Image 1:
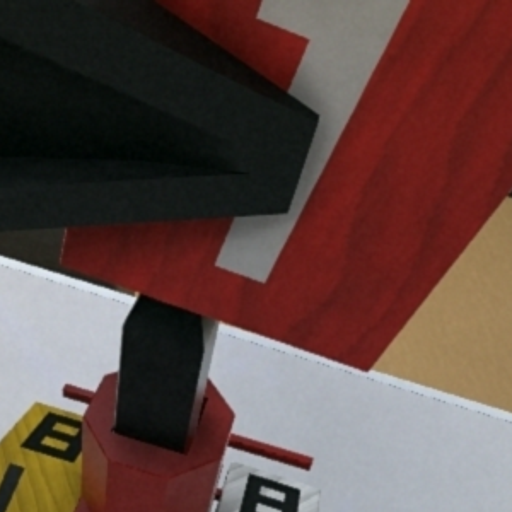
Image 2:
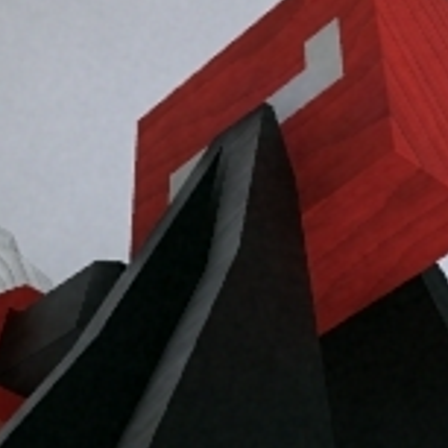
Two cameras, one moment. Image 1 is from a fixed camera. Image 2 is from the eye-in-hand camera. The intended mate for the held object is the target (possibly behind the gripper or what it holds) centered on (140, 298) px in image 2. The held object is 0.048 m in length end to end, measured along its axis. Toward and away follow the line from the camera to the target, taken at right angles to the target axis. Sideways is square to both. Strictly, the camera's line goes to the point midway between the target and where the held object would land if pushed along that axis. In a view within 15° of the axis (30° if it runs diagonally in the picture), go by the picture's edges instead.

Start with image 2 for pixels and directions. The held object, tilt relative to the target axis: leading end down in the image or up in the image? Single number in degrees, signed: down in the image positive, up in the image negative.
+3
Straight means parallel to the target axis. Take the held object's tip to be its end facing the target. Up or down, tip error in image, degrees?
Down 3°
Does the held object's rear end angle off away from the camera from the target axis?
Yes
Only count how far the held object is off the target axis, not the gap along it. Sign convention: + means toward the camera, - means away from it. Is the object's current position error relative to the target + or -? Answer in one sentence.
The error is -.
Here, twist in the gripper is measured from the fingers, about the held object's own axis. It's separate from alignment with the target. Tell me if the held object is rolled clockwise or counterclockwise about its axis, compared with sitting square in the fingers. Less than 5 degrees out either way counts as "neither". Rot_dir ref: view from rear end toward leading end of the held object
neither
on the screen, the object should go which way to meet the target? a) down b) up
a
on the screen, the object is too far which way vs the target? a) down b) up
b
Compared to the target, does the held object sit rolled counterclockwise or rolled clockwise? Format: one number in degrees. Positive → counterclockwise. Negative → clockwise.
+10
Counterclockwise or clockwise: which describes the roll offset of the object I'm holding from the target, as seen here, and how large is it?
Counterclockwise, 10°.
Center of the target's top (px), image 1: [179, 286]
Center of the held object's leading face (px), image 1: [229, 270]
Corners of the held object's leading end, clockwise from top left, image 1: [102, 175], [372, 274], [367, 374], [58, 266]
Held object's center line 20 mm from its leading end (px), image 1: [286, 144]
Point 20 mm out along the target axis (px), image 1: [198, 158]
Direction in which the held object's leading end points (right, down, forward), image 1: [-0.29, 0.59, 0.76]
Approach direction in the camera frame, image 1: [-0.15, 0.68, 0.72]
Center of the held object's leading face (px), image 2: [183, 250]
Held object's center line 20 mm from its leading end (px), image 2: [278, 180]
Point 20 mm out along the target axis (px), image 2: [224, 246]
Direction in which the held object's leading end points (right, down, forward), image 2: [-0.72, 0.50, 0.48]
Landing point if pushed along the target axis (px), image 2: [158, 266]
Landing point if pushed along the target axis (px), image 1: [221, 306]
